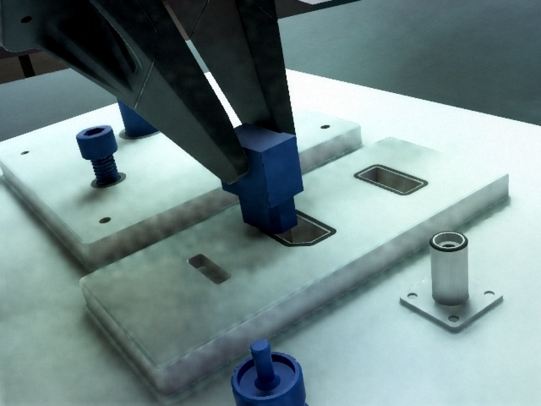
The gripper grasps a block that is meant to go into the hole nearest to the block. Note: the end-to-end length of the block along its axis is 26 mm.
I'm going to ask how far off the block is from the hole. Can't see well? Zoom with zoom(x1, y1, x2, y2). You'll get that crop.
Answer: zoom(170, 120, 350, 300)
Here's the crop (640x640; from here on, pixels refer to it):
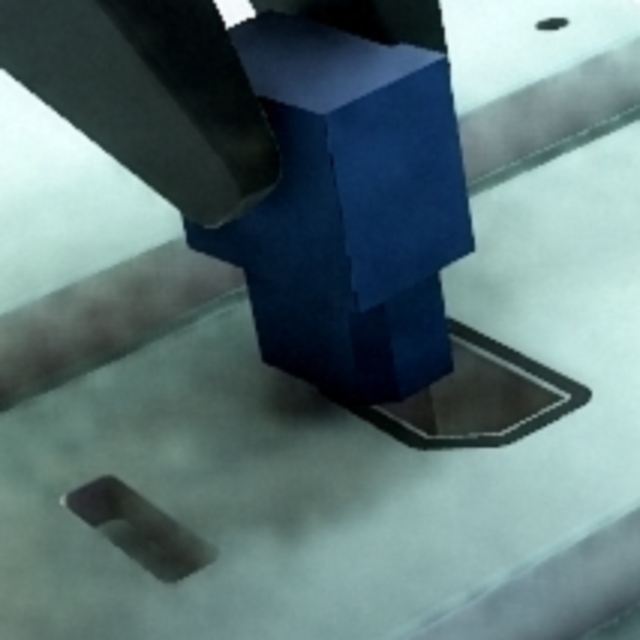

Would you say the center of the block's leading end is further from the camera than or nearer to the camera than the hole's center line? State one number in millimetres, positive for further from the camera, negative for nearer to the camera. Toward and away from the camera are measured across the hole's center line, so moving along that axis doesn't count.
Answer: 5.3

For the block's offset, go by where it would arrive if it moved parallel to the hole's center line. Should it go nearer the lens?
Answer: Yes
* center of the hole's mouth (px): (438, 383)
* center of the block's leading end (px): (349, 362)
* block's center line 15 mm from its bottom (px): (318, 193)
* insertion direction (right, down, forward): [0.16, 0.88, 0.45]

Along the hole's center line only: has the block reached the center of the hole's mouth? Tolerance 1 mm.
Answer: yes
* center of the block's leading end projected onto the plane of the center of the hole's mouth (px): (349, 365)
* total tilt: 1°
